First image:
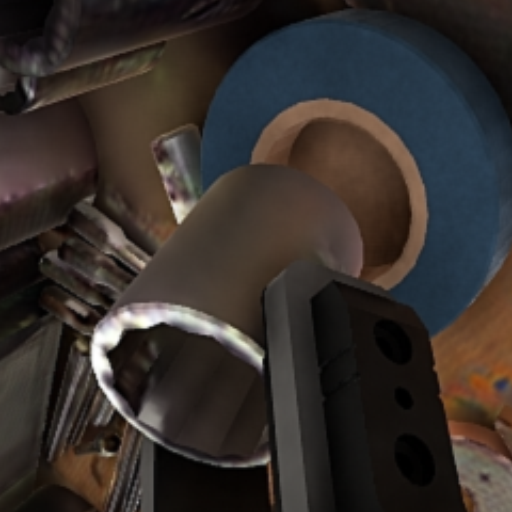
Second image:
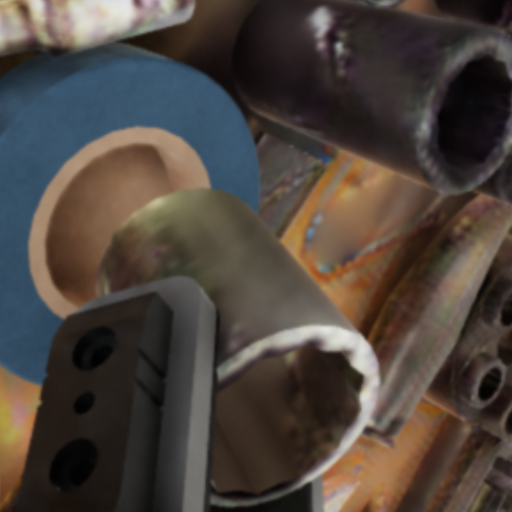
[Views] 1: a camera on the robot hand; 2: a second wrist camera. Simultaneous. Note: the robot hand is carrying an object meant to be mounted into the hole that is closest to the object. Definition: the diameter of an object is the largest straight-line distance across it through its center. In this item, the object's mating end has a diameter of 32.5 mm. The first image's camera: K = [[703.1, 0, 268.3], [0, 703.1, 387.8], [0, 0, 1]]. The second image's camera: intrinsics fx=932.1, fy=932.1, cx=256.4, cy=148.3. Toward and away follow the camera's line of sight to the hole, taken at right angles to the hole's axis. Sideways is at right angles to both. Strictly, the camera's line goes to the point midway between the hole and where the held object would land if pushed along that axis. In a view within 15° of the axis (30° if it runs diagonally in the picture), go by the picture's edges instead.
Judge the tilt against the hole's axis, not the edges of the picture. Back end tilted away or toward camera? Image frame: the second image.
toward
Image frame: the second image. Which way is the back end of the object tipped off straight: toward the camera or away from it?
The back end is tipped toward the camera.
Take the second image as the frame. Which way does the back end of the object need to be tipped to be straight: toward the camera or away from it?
The back end needs to be tipped away from the camera.
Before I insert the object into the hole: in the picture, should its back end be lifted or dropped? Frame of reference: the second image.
Lifted
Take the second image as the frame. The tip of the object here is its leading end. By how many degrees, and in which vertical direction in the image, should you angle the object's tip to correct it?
17° down
